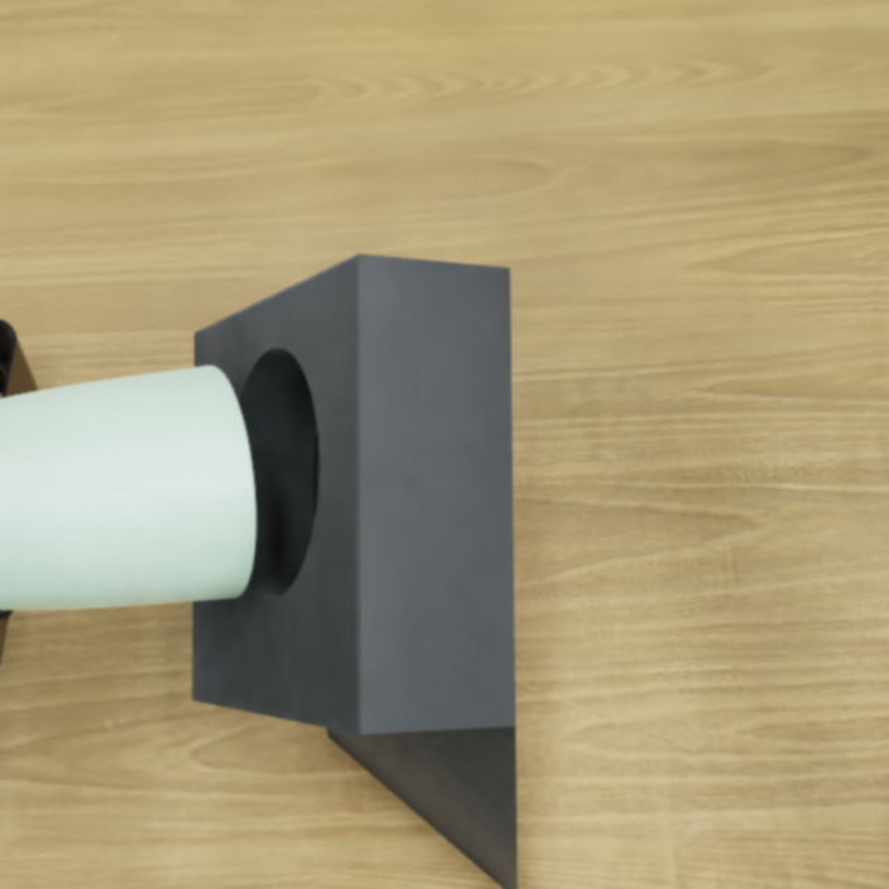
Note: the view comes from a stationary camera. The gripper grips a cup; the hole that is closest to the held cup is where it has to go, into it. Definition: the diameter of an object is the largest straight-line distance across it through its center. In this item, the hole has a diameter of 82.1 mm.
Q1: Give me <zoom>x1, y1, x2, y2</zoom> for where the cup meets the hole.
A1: <zoom>0, 270, 520, 790</zoom>
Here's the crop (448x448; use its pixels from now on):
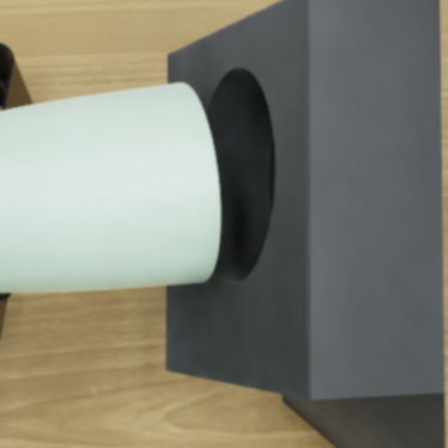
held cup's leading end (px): (191, 181)
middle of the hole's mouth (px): (233, 174)
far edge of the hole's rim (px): (198, 174)
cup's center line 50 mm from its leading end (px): (61, 195)
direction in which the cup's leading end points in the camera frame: [0.92, -0.10, 0.39]
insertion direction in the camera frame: [0.90, 0.03, 0.44]
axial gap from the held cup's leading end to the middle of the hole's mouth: 8 mm
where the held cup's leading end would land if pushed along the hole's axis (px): (211, 182)

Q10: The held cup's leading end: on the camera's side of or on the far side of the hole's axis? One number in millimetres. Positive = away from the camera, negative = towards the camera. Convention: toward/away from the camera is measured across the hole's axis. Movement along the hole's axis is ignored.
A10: 25

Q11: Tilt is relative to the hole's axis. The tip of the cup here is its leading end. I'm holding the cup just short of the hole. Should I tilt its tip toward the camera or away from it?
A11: Away from the camera.

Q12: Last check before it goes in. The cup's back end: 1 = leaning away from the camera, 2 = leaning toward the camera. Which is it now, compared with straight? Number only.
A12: 1

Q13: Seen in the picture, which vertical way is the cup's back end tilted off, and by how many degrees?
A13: Down, 7.3°

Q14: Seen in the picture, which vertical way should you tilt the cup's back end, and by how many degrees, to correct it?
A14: Up, 7.3°
